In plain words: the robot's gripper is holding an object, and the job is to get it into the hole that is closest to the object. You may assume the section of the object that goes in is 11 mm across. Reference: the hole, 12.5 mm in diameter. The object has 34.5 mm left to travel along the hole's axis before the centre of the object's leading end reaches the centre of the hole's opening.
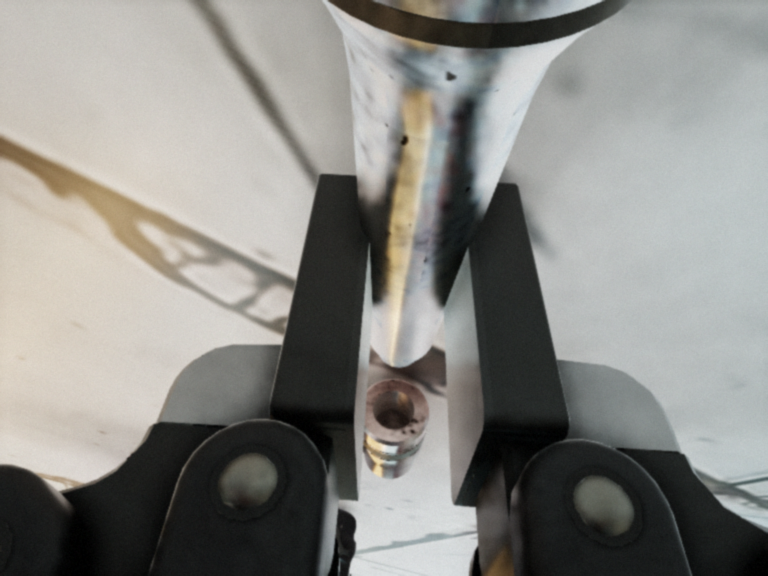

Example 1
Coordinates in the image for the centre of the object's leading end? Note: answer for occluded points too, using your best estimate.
(398,345)
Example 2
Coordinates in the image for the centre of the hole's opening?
(393,409)
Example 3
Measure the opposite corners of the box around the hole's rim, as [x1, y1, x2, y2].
[373, 390, 414, 429]
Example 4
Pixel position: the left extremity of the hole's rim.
(372,407)
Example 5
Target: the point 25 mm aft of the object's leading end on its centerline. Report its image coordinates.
(403,314)
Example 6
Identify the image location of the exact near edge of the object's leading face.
(396,367)
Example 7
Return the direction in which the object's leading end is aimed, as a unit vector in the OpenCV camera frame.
[-0.01, 0.36, 0.93]
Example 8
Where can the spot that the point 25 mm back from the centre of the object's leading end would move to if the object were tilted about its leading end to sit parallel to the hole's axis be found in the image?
(404,283)
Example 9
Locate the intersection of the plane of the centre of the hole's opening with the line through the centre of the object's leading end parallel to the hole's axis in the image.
(393,405)
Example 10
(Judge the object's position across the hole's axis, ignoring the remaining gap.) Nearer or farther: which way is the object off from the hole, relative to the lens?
Farther
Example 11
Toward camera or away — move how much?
2 mm toward the camera.
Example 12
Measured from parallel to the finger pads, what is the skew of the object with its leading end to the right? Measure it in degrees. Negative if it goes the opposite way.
0
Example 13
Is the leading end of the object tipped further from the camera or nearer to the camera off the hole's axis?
further
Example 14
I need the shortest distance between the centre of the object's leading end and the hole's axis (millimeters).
2
